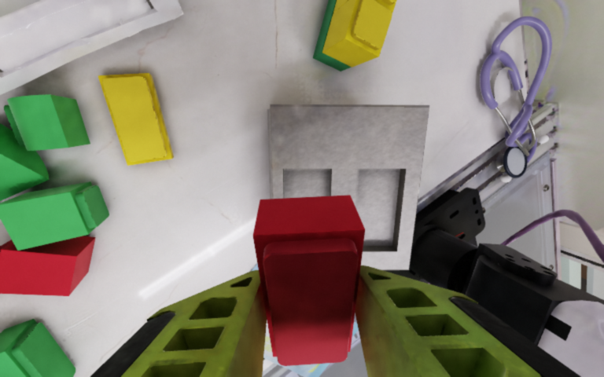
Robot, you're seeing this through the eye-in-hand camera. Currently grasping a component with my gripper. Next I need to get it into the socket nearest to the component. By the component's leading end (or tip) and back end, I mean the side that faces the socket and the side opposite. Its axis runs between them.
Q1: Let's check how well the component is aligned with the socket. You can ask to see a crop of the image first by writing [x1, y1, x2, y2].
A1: [140, 47, 470, 377]
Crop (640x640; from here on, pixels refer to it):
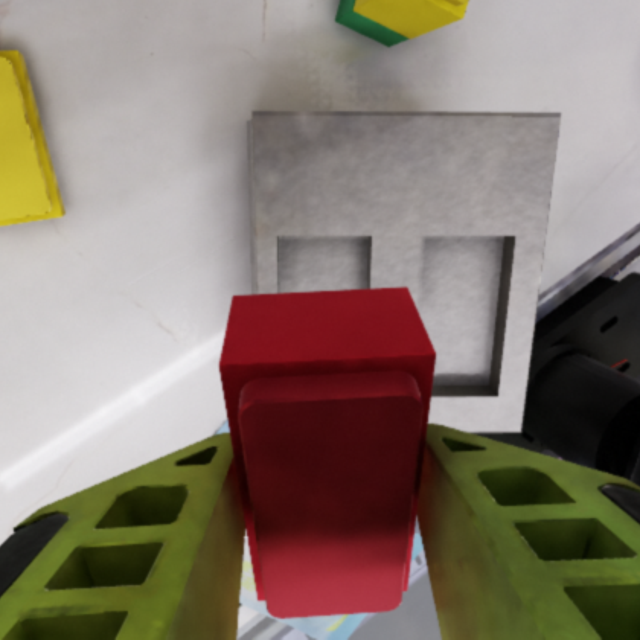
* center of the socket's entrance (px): (323, 320)
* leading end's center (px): (324, 418)
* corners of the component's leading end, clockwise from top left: (231, 295), (408, 286), (390, 508), (262, 516)
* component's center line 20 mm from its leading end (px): (331, 504)
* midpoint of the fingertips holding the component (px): (326, 442)
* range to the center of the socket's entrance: 18.9 cm
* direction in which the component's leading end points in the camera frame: [-0.05, -0.49, 0.87]
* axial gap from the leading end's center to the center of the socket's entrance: 88.0 mm
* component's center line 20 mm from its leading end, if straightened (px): (328, 482)
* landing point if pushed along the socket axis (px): (315, 297)
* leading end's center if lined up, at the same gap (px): (338, 457)
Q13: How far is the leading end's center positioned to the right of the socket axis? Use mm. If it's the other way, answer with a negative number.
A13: -2.4
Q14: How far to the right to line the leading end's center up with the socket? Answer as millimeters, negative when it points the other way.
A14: 2.4
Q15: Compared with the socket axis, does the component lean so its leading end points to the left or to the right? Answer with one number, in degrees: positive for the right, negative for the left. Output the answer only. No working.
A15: 0
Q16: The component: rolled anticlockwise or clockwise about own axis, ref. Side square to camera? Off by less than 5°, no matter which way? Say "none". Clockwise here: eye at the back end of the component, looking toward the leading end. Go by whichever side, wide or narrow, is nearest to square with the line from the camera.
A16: none
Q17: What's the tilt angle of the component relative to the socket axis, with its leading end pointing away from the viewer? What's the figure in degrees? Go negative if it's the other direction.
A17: -15
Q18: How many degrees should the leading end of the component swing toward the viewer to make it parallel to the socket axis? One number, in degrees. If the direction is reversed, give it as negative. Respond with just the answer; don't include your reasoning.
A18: -15
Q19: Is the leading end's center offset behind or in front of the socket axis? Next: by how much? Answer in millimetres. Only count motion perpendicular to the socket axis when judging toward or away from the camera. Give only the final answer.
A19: in front, 9.8 mm
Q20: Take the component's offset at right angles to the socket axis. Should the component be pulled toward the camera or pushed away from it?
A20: pushed
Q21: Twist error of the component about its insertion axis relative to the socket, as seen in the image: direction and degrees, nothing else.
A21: counterclockwise 2°
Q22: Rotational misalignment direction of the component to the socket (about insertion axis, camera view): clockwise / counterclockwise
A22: counterclockwise
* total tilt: 15°
